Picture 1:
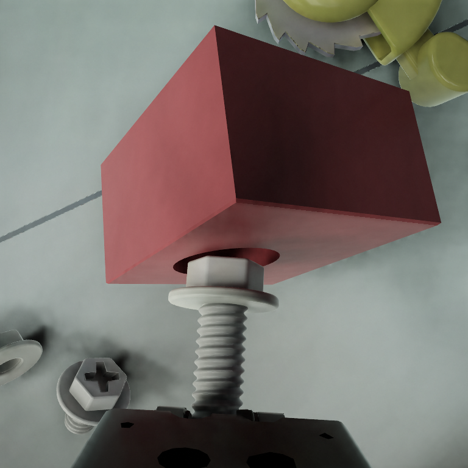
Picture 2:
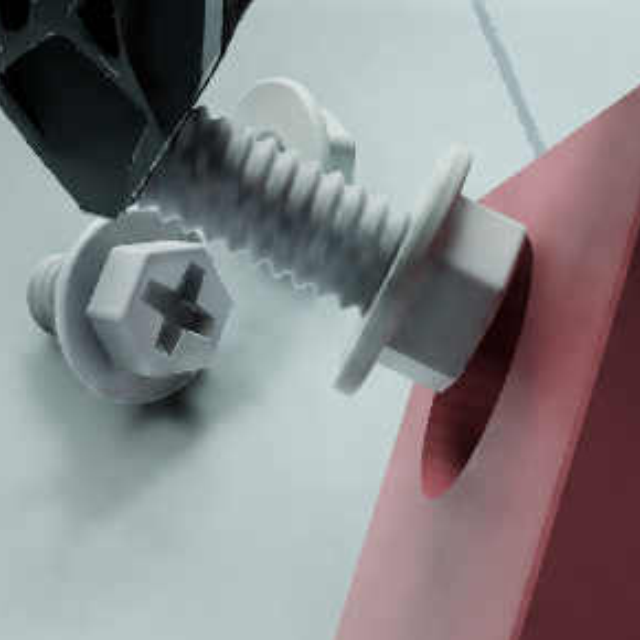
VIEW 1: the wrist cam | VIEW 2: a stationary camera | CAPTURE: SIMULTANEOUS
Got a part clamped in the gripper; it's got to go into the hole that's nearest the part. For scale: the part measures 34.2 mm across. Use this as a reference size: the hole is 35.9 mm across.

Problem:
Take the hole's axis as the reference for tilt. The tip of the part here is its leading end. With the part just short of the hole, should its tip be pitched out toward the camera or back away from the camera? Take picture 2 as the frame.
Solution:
Back away from the camera
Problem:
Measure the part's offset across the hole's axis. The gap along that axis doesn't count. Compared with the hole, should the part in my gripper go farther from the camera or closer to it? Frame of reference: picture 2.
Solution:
It should go farther from the camera.
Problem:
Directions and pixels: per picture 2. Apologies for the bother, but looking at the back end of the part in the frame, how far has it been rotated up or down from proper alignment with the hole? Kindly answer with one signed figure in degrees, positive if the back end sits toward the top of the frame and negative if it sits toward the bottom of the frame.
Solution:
+7°
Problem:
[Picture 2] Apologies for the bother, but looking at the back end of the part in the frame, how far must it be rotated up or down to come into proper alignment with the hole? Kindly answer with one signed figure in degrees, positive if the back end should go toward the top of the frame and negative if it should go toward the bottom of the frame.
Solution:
-7°
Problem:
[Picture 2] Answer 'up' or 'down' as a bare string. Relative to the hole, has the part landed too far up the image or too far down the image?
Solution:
up
